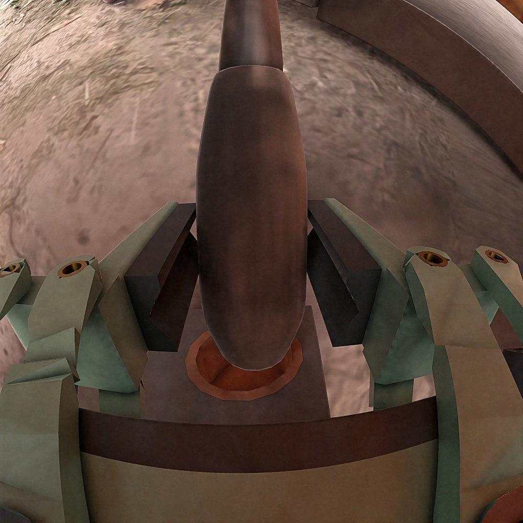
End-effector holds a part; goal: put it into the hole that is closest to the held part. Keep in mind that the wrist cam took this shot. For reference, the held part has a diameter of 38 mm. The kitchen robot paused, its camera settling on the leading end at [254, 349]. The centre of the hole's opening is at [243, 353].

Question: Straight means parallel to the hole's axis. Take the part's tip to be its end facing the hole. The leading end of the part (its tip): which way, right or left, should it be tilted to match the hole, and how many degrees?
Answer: Right, 4.4°

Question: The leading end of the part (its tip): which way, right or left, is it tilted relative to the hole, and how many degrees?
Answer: Left, 4.4°

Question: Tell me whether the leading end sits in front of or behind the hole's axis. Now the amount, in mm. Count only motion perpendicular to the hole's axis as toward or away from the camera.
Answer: In front, 0.9 mm

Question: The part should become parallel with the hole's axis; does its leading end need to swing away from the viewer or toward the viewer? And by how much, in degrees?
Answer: Toward, 1.3 degrees

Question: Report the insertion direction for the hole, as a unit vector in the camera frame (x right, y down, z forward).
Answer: [0.08, 0.91, 0.42]

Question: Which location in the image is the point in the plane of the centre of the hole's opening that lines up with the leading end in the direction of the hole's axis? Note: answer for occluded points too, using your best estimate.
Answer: [254, 353]

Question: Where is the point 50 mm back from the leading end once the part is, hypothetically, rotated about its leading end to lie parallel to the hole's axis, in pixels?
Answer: [240, 237]

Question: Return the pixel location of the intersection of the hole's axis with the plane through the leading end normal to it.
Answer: [242, 349]

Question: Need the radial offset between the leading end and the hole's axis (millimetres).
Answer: 5.1 mm
